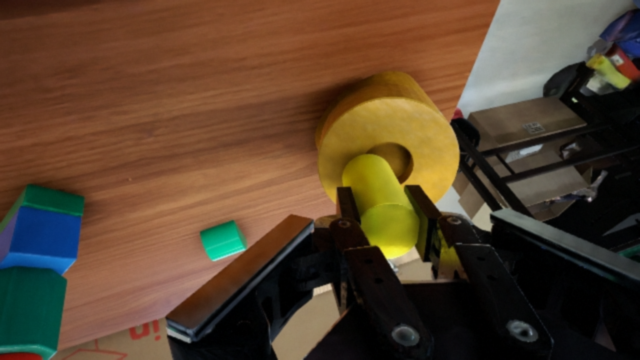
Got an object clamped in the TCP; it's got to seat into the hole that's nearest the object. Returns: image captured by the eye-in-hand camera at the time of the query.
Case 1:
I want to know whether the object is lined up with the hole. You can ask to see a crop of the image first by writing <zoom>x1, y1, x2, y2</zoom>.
<zoom>310, 110, 470, 270</zoom>
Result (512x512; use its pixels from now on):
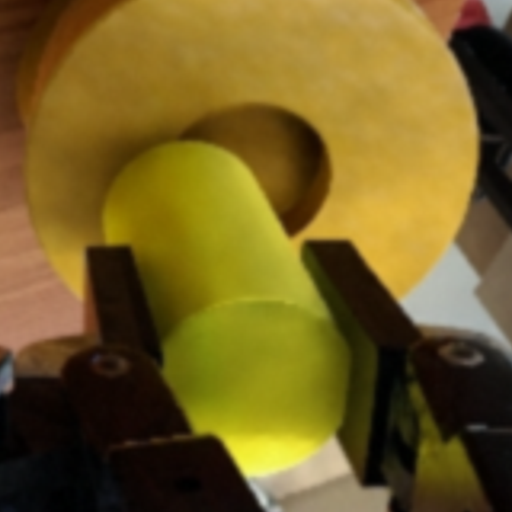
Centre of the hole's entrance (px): (246,180)
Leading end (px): (182,214)
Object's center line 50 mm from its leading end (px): (231,358)
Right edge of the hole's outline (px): (331,165)
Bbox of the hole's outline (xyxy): [162, 102, 331, 251]
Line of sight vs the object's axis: 27°
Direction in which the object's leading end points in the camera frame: [-0.02, -0.43, 0.90]
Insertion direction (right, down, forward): [0.07, -0.49, 0.87]
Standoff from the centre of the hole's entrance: 1.6 mm
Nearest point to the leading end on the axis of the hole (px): (247,184)
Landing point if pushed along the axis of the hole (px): (181,209)
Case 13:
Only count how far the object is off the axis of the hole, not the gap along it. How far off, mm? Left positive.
12.7 mm
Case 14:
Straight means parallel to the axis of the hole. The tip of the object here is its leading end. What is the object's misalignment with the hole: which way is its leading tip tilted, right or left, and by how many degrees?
Left, 6 degrees
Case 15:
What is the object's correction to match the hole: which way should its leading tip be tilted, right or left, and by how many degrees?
Right, 6 degrees
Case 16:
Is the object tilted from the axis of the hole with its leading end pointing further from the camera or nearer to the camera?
Further
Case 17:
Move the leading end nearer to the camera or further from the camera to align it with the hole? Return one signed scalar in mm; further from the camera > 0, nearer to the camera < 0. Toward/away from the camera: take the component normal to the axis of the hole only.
-4.0
